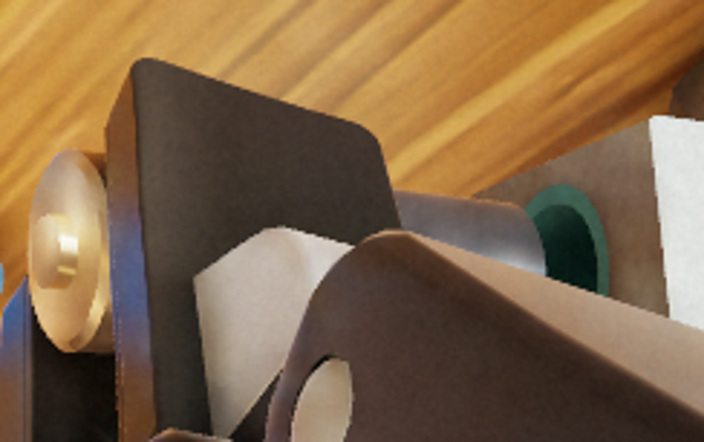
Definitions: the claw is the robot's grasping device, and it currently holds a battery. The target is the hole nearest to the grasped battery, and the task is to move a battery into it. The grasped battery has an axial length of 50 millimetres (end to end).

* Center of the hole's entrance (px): (553, 286)
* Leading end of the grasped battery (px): (503, 283)
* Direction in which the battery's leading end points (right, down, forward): [0.81, 0.04, 0.59]
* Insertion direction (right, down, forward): [0.88, 0.04, 0.47]
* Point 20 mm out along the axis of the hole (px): (385, 276)
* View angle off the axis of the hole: 51 deg
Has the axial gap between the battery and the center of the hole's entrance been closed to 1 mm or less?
No
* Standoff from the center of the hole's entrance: 6 mm
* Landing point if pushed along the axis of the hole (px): (555, 286)
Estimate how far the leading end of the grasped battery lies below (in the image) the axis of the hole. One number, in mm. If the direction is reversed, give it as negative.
0
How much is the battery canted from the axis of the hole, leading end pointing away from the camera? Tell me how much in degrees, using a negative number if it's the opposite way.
8
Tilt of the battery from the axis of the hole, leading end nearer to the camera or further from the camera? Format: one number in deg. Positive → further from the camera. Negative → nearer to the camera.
8
